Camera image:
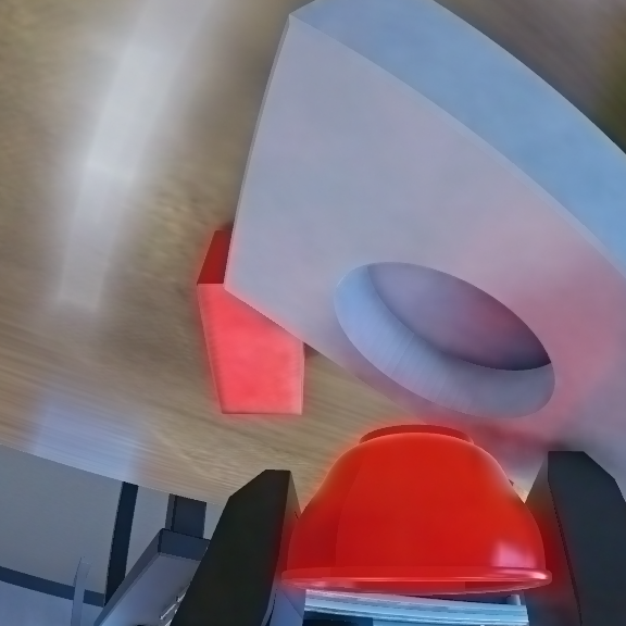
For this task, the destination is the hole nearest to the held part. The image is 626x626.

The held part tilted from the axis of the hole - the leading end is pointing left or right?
left

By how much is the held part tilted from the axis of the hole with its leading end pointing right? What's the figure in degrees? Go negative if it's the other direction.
-25.2

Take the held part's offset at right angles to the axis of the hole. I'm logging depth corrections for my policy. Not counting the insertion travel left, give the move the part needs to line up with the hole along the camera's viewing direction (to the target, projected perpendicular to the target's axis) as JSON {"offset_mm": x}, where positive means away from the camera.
{"offset_mm": -19.2}
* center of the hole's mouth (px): (438,351)
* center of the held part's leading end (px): (415,446)
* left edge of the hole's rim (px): (334,299)
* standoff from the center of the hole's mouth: 9.7 mm
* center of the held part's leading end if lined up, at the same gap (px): (412,400)
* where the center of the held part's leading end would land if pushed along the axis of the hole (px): (437,404)
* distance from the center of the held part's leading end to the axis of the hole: 19.6 mm
